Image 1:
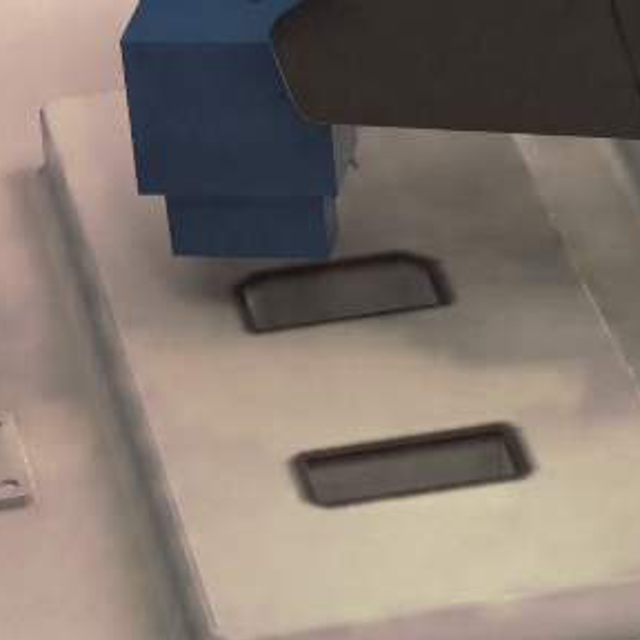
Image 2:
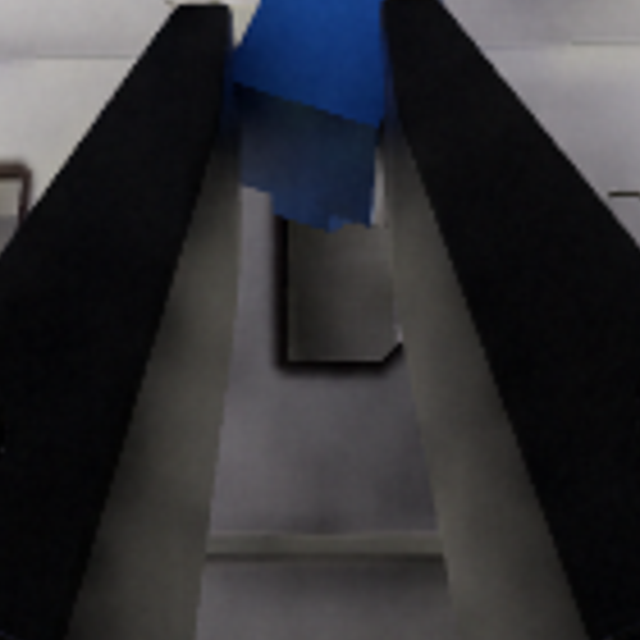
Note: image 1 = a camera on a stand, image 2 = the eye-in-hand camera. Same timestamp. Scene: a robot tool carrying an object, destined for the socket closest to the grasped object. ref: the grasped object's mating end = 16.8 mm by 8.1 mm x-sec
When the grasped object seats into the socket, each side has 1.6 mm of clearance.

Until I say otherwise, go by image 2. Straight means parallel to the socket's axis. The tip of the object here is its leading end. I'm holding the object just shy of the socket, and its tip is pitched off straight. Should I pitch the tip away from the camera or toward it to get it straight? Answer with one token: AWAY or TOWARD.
AWAY
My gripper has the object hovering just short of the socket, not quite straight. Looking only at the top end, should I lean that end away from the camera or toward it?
Toward the camera.
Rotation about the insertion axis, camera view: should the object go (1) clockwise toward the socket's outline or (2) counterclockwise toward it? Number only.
2
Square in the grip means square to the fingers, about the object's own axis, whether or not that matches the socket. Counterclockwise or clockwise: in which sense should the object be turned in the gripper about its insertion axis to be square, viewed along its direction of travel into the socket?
Counterclockwise
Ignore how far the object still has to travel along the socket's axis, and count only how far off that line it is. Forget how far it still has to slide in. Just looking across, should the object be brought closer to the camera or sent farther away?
closer
